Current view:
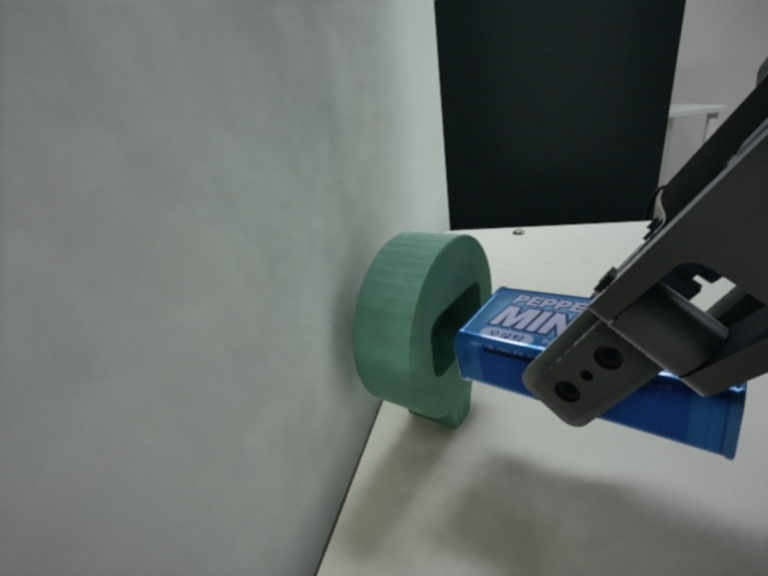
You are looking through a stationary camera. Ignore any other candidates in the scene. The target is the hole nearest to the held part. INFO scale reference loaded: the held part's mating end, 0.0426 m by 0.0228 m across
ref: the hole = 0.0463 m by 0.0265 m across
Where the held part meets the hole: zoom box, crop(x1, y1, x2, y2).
crop(338, 130, 768, 560)
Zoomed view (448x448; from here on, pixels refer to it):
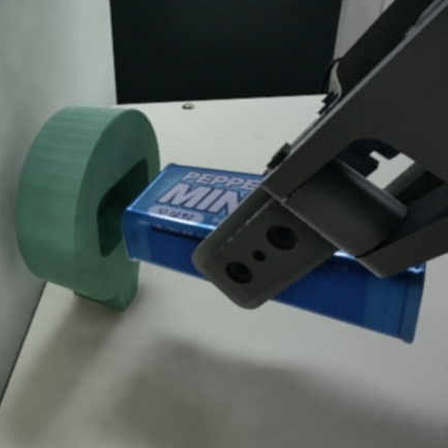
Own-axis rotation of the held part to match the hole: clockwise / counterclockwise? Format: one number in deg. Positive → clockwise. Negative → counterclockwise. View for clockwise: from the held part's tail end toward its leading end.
+6
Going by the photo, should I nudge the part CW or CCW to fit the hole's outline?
Nudge it 6° CW.
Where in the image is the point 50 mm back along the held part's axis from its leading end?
(301, 240)
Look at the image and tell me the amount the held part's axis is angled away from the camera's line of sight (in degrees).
63°
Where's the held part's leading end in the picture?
(152, 208)
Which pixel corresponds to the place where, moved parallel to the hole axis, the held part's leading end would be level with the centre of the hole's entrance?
(126, 203)
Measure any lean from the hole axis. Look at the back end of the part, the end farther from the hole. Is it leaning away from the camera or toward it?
Toward it
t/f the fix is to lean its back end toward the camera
false
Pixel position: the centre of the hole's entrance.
(126, 204)
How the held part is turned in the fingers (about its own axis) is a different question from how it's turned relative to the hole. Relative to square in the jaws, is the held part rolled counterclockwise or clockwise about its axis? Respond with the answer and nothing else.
Counterclockwise
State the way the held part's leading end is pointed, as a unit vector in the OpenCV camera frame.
[-0.73, -0.12, 0.67]
